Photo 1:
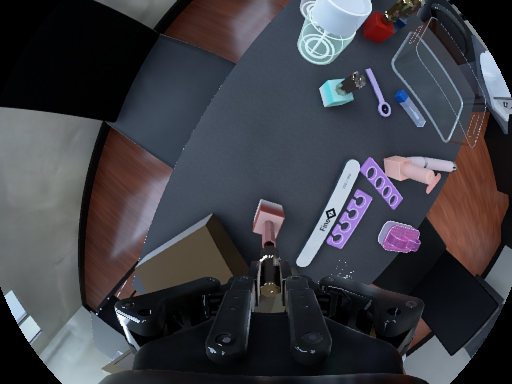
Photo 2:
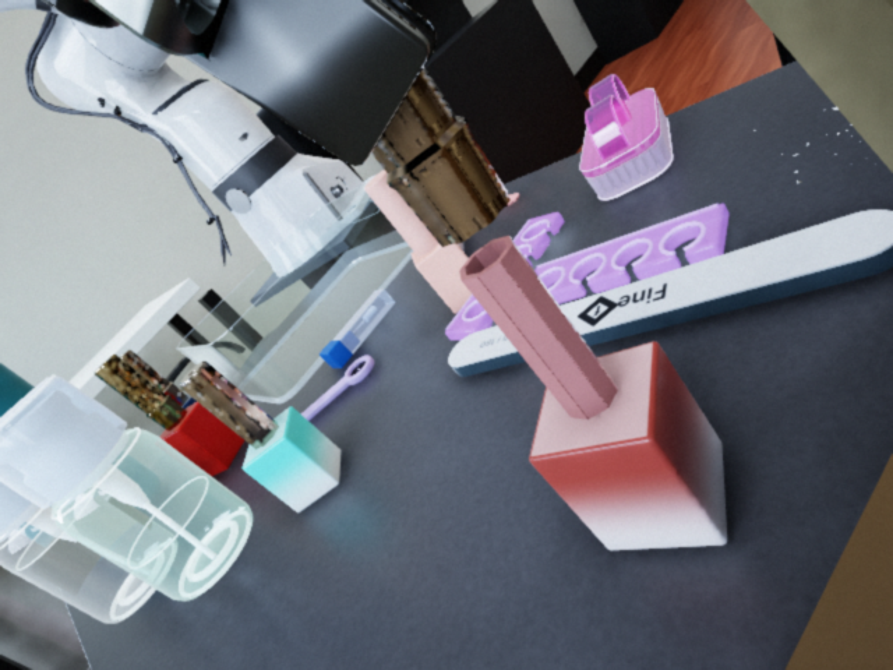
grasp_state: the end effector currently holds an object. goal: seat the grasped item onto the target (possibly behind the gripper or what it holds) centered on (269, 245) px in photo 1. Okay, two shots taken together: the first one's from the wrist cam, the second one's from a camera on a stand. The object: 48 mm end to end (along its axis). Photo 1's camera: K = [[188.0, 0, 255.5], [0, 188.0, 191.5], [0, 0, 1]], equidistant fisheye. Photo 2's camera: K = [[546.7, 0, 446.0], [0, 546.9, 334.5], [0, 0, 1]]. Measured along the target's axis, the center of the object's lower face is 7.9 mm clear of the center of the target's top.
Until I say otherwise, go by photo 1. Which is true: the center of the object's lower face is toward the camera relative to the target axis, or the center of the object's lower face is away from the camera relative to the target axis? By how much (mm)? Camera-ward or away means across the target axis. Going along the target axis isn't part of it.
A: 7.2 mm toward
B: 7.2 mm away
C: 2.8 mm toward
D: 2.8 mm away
D
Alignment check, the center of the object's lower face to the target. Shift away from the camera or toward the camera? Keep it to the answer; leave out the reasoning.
Toward
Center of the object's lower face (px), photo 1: (269, 252)
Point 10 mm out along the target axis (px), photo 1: (269, 251)
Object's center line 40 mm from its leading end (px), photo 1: (270, 283)
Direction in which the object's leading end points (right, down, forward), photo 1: [0.05, -0.29, 0.96]
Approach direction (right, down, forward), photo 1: [0.05, -0.27, 0.96]
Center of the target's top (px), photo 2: (485, 257)
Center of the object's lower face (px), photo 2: (474, 218)
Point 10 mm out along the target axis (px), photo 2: (456, 219)
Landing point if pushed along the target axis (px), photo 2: (496, 249)
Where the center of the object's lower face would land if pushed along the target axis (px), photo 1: (269, 248)
